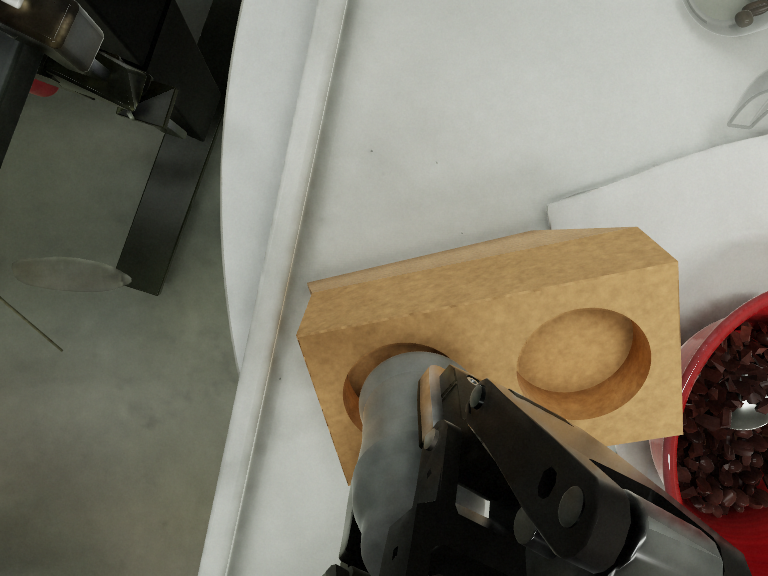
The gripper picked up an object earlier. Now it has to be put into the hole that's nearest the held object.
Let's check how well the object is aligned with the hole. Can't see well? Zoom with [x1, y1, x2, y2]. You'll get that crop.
[320, 310, 570, 560]
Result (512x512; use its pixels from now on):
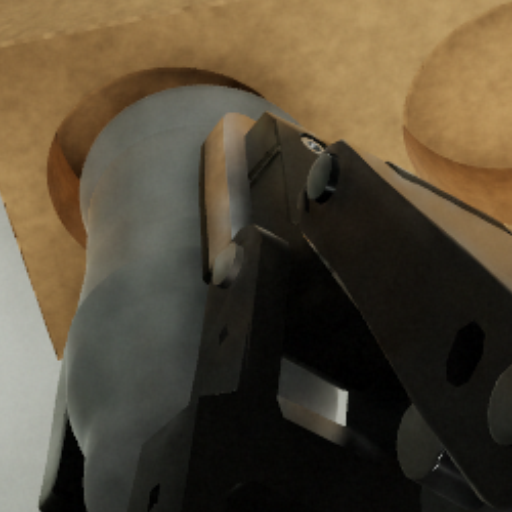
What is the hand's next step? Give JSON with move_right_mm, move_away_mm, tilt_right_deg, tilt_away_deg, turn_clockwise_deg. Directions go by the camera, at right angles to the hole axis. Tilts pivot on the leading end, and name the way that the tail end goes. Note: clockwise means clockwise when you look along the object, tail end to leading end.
{"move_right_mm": -5.2, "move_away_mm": -0.1, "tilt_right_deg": 1, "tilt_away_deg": 4, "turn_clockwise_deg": 0}
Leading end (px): (204, 193)
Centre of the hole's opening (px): (175, 179)
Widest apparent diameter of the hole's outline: 258 px
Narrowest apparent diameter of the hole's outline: 213 px
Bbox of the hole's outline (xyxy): [46, 67, 304, 280]
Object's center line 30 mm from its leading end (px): (202, 302)
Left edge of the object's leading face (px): (80, 191)
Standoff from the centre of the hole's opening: 4 mm
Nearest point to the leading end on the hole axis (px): (174, 193)
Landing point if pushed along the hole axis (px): (204, 179)
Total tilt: 4°
